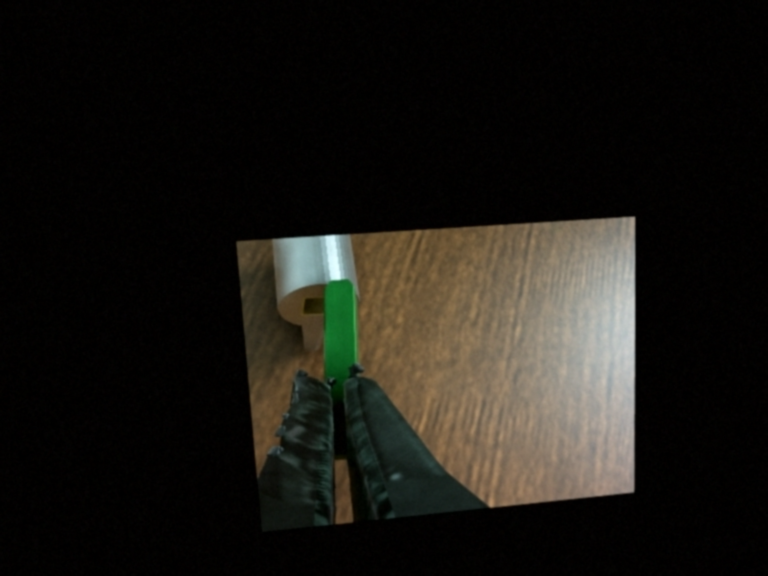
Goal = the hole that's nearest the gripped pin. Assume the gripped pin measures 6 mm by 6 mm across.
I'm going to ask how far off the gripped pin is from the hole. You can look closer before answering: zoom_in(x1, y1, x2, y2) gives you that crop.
zoom_in(190, 200, 450, 460)
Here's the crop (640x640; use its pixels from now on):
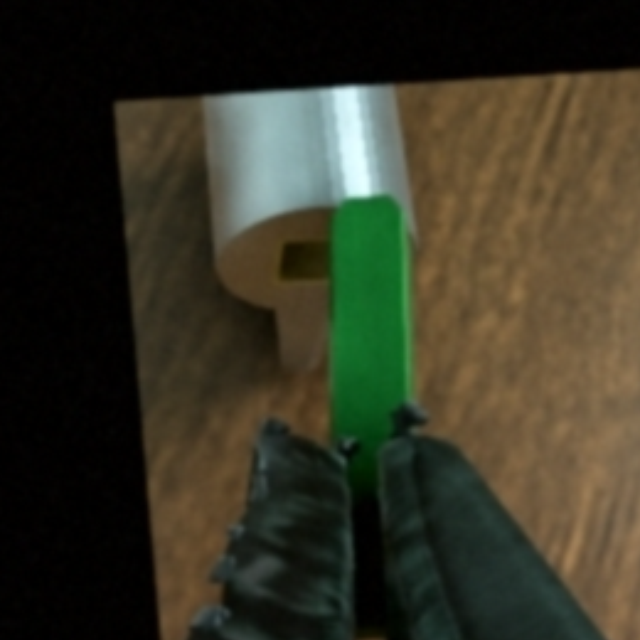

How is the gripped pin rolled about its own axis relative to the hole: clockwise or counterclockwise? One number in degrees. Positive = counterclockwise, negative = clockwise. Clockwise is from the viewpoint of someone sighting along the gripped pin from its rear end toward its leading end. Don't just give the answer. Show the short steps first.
Across its leading end, its midline runs from (340, 208) to (401, 203)
Matched to the hole, that would run from (339, 204) to (401, 207)
So it's rolled about 14° counterclockwise
Answer: 14

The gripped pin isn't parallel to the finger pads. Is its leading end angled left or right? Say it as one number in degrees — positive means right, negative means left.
3

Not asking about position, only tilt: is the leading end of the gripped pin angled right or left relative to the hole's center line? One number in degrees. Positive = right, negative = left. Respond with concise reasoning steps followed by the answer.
Leading end at (370, 206)
30 mm back along its center line: (377, 551)
If it were straight, that would be at (417, 547)
The difference has a component of 40.5 px left
At about 13.74 px/mm, that's 40.5 / 13.74 = 2.9 mm
Its rear end leans asin(2.9 / 30) = 6° that way, so its leading end points right
Answer: 6

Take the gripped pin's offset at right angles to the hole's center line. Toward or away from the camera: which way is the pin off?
Toward the camera

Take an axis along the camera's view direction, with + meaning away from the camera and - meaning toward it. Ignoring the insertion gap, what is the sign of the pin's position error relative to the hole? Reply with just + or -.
-

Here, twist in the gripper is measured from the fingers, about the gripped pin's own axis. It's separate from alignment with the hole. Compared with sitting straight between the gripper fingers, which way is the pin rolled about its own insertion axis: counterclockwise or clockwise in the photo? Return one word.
counterclockwise

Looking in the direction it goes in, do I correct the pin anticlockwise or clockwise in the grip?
clockwise
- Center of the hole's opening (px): (318, 261)
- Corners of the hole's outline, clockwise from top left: (282, 242), (359, 239), (351, 279), (277, 282)
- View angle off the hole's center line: 59°
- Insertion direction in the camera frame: [-0.15, -0.83, 0.53]
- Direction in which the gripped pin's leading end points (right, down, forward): [-0.05, -0.84, 0.53]
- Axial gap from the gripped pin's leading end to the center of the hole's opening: 3.3 mm
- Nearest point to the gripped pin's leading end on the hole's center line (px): (321, 292)
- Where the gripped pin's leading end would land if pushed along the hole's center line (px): (366, 173)
